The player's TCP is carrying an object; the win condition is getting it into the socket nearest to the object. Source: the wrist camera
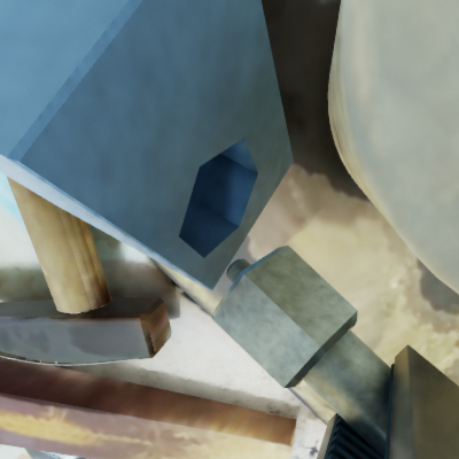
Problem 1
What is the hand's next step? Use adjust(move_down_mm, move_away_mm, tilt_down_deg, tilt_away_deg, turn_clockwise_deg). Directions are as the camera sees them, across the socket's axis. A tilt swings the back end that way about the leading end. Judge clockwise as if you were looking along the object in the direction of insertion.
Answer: adjust(-15.3, -10.6, -15, 1, 0)
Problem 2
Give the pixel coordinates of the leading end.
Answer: (234, 266)
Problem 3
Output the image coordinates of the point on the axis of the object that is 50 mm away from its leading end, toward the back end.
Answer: (350, 376)
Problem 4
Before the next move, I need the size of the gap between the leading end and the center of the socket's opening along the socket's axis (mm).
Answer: 8 mm
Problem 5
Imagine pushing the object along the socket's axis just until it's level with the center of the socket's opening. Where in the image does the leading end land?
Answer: (213, 254)
